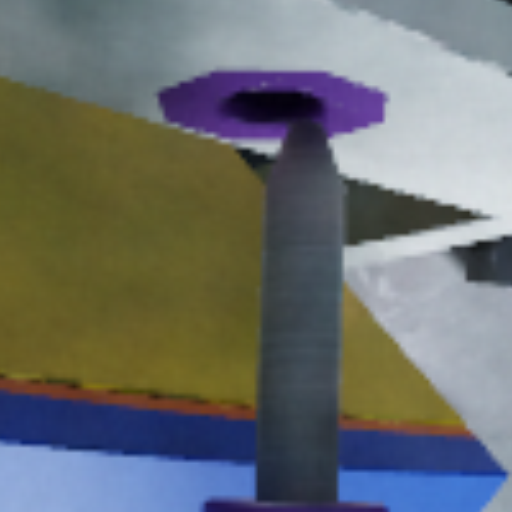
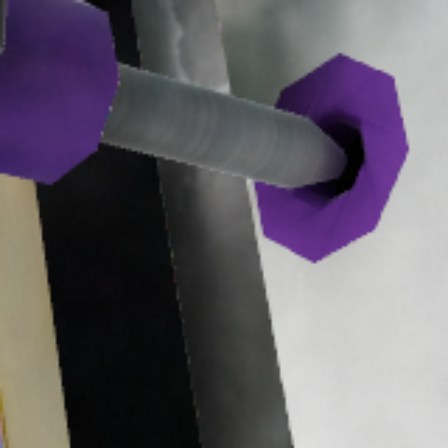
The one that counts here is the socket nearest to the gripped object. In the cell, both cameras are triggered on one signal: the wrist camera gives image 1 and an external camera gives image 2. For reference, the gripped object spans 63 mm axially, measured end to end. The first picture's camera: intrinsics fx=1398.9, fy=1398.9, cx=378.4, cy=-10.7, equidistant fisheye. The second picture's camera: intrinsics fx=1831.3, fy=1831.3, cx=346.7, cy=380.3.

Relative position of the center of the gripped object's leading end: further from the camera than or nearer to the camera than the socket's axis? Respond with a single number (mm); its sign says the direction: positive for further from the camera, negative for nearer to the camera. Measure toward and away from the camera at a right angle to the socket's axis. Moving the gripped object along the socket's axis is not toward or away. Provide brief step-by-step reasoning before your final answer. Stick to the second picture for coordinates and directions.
The second picture: leading end at [337, 163], socket at [327, 157]
The first picture: leading end at [306, 122], socket at [272, 107]
Let g be the gap along the axis, d the offset away from the second picture's camera, and s the offset downward in the second picture
s ≈ 0.2 mm
In the second picture it looks -1.0 mm out along the axis: 0.71 g + 0.7 d = -1.0
In the first picture it looks 2.6 mm across the axis (right is positive): -1.0 d + 0.1 s = 2.6
Solving: g = 1.1 mm, d = -2.6 mm
Final answer: -2.6
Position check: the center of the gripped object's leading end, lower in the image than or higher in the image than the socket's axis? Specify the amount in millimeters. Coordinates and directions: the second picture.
lower, 0.2 mm
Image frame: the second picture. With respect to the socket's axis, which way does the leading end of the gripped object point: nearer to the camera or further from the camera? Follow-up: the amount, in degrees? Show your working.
Leading end at [337, 163]
30 mm back along its center line: [42, 84]
If it were straight, that would be at [58, 59]
The difference has a component of 8.0 px further from the camera
At about 8.29 px/mm, that's 8.0 / 8.29 = 1.0 mm
Its rear end leans asin(1.0 / 30) = 2° that way, so its leading end points nearer to the camera
Final answer: nearer, 2 degrees
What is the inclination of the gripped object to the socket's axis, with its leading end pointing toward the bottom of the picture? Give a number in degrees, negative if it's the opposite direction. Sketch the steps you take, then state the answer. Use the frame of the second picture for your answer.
Leading end at [337, 163]
30 mm back along its center line: [42, 84]
If it were straight, that would be at [58, 59]
The difference has a component of 28.9 px toward the bottom of the picture
At about 13.99 px/mm, that's 28.9 / 13.99 = 2.1 mm
Its rear end leans asin(2.1 / 30) = 4° that way, so its leading end points toward the top of the picture
Final answer: -4
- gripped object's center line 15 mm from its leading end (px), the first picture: [300, 321]
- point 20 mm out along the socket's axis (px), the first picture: [270, 372]
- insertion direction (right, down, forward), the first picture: [-0.01, -0.92, 0.39]
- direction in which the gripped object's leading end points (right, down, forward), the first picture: [0.02, -0.94, 0.33]
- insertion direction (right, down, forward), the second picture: [0.66, 0.16, 0.73]
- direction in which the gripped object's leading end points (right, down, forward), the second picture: [0.70, 0.11, 0.70]
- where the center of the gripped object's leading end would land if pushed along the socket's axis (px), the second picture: [346, 167]
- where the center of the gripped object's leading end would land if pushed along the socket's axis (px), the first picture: [306, 108]
